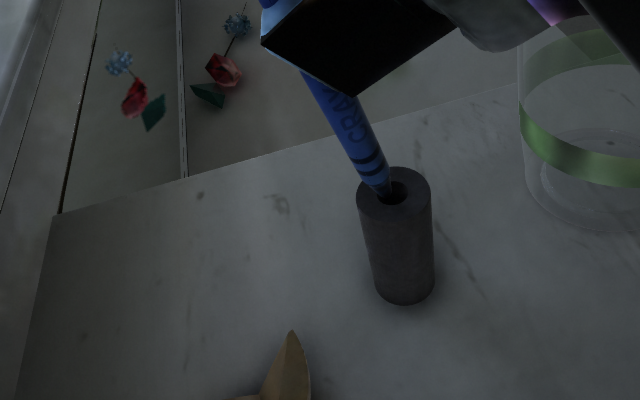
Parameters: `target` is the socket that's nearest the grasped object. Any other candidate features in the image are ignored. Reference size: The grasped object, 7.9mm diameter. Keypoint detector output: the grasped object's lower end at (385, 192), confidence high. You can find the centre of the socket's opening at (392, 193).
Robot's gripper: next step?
Tilt the grasped object's upper end 9° right and 13° to the far side, pivoting on its bottom. Shift the grasped object 1.8 mm right and 2.6 mm to the far side. Then slide it straight in.
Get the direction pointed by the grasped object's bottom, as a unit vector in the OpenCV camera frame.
[0.34, 0.43, 0.84]
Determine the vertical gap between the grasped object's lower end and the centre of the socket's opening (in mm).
3.4
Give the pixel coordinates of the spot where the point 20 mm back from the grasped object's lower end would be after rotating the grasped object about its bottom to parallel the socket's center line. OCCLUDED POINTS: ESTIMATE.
(377, 140)
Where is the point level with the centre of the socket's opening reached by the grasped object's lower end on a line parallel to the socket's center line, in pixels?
(387, 200)
